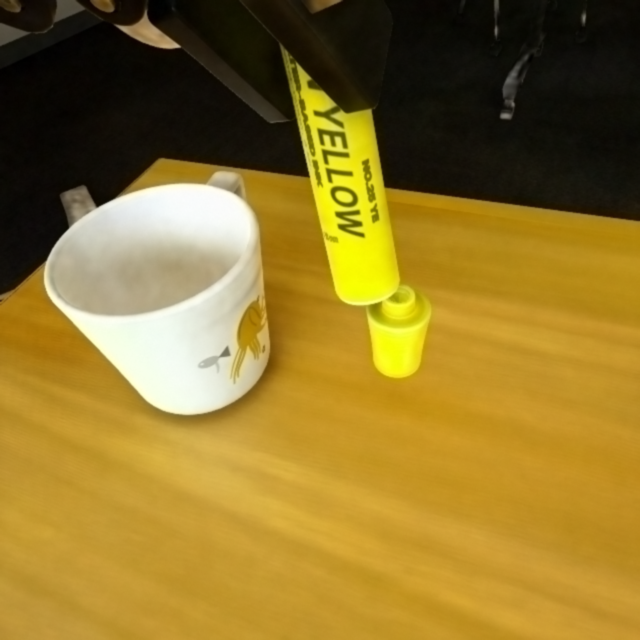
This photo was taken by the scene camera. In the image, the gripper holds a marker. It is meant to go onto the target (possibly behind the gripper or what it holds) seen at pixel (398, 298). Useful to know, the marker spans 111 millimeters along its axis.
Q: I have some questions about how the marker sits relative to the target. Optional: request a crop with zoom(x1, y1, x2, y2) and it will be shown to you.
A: zoom(290, 170, 480, 360)
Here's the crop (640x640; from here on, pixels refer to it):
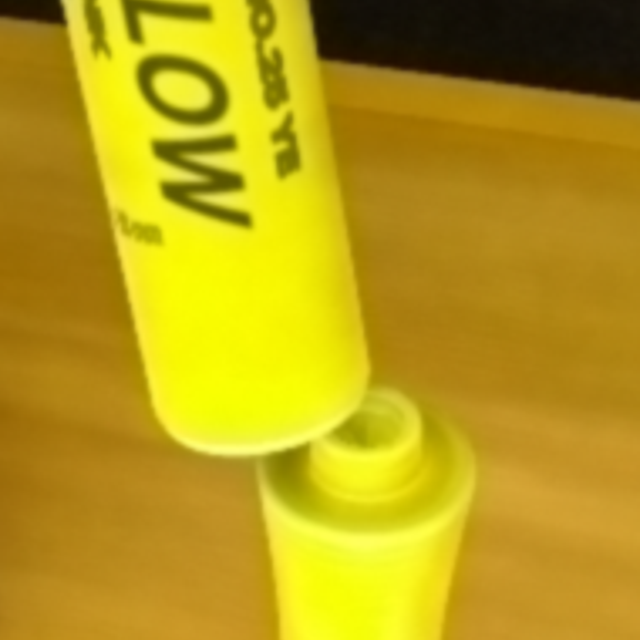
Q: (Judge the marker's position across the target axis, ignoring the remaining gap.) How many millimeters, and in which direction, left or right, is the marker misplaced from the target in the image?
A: 9 mm, left
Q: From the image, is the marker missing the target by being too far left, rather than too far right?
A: Yes
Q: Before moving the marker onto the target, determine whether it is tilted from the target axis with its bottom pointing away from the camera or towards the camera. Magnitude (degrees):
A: towards, 13.2°
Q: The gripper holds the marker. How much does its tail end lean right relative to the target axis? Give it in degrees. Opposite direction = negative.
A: -8.8
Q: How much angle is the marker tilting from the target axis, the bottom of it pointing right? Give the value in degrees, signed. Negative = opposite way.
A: +8.8
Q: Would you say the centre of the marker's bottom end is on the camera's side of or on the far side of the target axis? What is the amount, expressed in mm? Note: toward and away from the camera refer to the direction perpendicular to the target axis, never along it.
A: far side, 1 mm
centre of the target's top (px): [366, 433]
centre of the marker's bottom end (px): [263, 400]
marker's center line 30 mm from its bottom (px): [195, 60]
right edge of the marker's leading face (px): [371, 385]
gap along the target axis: 3 mm
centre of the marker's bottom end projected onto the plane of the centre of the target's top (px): [264, 422]
